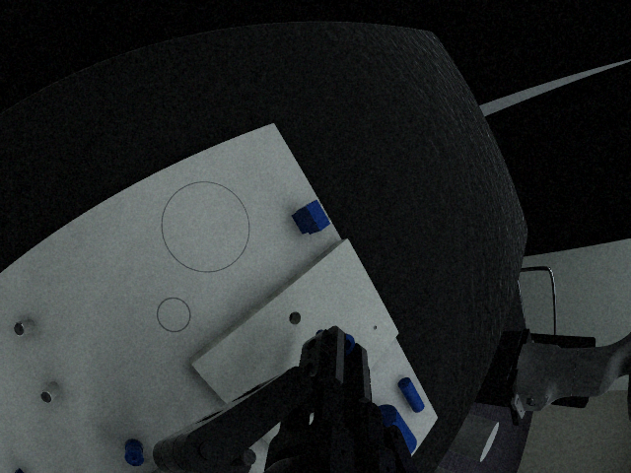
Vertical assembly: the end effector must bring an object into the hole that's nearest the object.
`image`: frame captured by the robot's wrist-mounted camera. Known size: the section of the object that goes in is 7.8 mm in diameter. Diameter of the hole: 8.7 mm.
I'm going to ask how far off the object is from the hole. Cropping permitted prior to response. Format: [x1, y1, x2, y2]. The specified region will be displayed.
[250, 270, 350, 370]
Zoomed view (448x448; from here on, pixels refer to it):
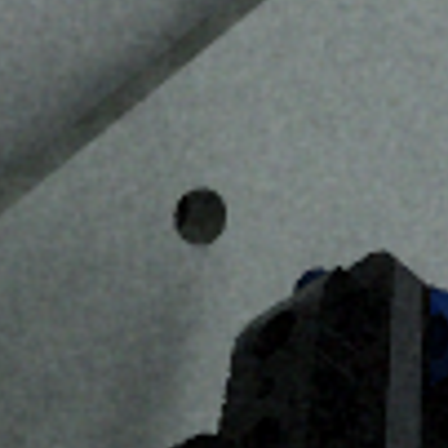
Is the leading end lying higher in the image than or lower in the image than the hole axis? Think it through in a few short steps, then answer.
Leading end at (314, 293), hole at (201, 216)
Gap along the axis ≈ 24.8 mm
Pushed straight in, it lands at (223, 272)
Its miss has a component of 50.4 px down in the image
Scale that way ≈ 6.41 px/mm
Offset = 50.4 / 6.41 = 7.9 mm
Answer: Lower
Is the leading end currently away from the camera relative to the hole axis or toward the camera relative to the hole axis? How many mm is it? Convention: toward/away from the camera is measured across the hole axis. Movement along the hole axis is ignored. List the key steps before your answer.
Leading end at (314, 293), hole at (201, 216)
Gap along the axis ≈ 24.8 mm
Pushed straight in, it lands at (223, 272)
Its miss has a component of 32.9 px away from the camera
Scale that way ≈ 5.61 px/mm
Offset = 32.9 / 5.61 = 5.9 mm
Answer: 5.9 mm away
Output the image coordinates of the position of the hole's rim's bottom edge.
(195, 244)
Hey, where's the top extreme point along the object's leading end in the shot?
(321, 267)
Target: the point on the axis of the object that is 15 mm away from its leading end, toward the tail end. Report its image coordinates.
(376, 317)
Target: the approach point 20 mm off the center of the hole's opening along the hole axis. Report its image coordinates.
(271, 228)
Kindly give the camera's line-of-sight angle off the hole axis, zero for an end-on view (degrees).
30
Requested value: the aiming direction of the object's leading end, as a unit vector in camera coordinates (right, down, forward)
[-0.52, 0.08, 0.85]
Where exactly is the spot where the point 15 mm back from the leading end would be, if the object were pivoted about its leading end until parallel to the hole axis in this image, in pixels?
(380, 307)
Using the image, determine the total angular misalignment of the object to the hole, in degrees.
5
